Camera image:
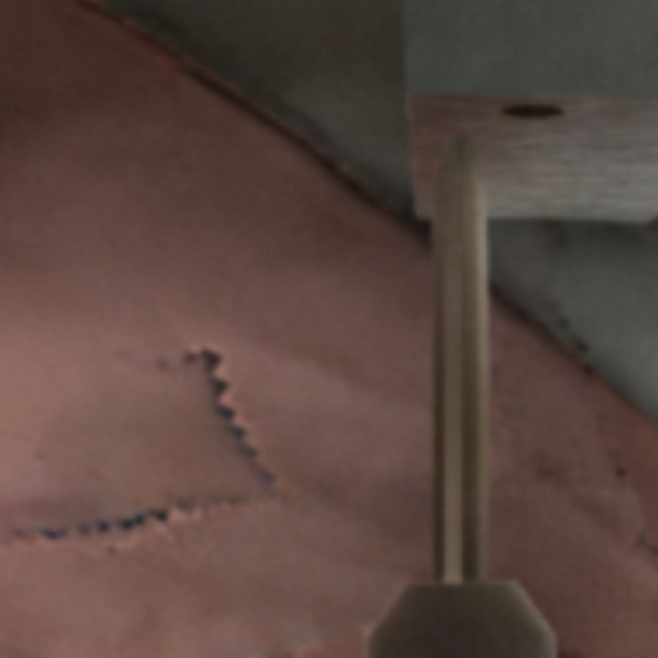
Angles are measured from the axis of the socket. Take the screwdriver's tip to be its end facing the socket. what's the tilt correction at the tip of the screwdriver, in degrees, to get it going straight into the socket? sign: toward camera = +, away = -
+11°
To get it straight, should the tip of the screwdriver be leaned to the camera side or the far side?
Lean it 11° to the camera side.
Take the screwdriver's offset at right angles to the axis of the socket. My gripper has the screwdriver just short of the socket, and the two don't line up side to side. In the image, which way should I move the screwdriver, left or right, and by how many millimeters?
Right, 5.5 mm
